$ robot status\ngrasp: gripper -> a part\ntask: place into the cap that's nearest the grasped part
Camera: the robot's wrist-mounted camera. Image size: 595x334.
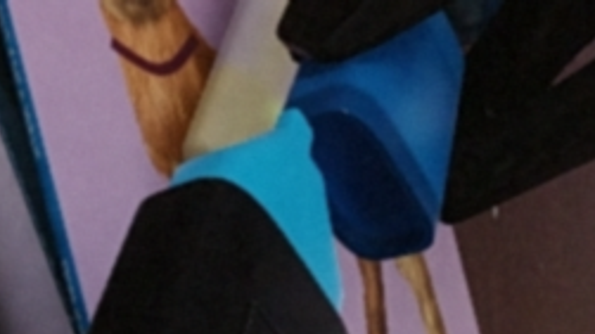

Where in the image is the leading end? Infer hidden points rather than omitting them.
(297, 120)
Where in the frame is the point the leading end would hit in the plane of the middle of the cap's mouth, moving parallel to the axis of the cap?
(306, 92)
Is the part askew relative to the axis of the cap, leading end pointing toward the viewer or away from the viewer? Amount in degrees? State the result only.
away, 6°
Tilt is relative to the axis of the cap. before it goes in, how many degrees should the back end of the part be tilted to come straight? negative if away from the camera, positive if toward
-6°
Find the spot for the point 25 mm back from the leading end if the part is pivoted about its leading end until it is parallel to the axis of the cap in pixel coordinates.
(241, 296)
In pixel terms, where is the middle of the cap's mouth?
(356, 192)
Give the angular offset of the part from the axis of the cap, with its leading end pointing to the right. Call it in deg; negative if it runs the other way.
-1
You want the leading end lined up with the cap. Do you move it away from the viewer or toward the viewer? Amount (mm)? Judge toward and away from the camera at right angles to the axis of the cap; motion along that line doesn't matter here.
away, 14.1 mm
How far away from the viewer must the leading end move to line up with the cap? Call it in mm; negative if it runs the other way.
14.1
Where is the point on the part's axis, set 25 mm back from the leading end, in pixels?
(248, 281)
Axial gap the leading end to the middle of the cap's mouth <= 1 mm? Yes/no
no
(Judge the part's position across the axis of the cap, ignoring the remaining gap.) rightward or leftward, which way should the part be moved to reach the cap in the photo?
rightward
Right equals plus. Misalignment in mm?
-9.1 mm
